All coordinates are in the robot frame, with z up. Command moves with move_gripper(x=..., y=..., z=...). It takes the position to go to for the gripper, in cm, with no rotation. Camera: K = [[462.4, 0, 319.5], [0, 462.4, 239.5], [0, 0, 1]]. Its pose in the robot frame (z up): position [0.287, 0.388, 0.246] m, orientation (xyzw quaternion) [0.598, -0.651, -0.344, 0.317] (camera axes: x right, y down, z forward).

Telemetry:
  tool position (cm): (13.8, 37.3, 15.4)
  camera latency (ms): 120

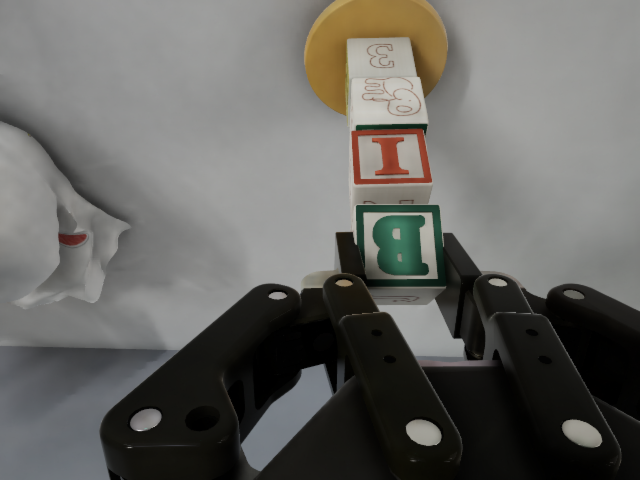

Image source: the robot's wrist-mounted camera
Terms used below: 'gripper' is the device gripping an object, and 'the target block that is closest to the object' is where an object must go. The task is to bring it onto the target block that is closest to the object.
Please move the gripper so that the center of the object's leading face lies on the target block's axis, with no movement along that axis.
move_gripper(x=13.3, y=37.3, z=15.4)
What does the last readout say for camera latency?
120 ms
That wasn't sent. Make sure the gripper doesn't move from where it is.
move_gripper(x=13.8, y=37.3, z=15.4)
